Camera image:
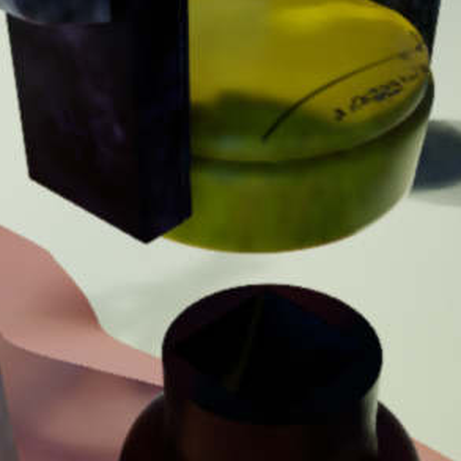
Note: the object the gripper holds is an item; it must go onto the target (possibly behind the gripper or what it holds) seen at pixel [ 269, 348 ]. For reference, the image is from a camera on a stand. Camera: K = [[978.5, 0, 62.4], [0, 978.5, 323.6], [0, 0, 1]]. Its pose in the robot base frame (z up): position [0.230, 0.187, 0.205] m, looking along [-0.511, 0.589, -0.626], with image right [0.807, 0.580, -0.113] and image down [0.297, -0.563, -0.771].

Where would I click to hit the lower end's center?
(249, 153)
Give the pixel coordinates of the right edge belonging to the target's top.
(383, 351)
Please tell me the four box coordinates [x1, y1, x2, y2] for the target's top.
[160, 283, 382, 425]
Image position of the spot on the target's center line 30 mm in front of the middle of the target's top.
(274, 171)
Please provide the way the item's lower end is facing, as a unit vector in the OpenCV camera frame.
[0.08, 0.73, 0.68]
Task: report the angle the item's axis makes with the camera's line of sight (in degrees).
57°
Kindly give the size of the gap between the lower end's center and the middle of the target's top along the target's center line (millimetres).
32.5 mm
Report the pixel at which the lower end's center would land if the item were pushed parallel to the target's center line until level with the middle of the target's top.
(247, 348)
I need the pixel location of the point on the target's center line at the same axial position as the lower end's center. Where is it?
(274, 153)
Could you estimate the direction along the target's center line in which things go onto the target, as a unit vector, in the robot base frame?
[0.00, 0.00, -1.00]
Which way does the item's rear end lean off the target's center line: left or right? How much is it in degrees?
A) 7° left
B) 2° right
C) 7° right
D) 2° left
B
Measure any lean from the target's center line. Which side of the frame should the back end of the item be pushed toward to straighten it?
Left
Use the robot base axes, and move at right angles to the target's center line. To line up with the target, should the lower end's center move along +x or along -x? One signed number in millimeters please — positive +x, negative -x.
2.8
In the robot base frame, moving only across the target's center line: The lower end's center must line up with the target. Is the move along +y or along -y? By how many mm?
+y, 1.4 mm
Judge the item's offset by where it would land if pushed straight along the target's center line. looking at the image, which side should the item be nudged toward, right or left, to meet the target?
right
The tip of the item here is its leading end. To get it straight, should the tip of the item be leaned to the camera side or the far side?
Lean it 4° to the camera side.
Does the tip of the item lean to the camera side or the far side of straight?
It leans to the far side, by 4°.
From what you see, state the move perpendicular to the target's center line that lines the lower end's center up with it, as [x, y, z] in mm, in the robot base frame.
[2.8, 1.4, 0.0]
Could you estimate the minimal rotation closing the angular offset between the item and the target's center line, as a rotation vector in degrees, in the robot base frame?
[-2, -4, 0]
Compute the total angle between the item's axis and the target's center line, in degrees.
4°
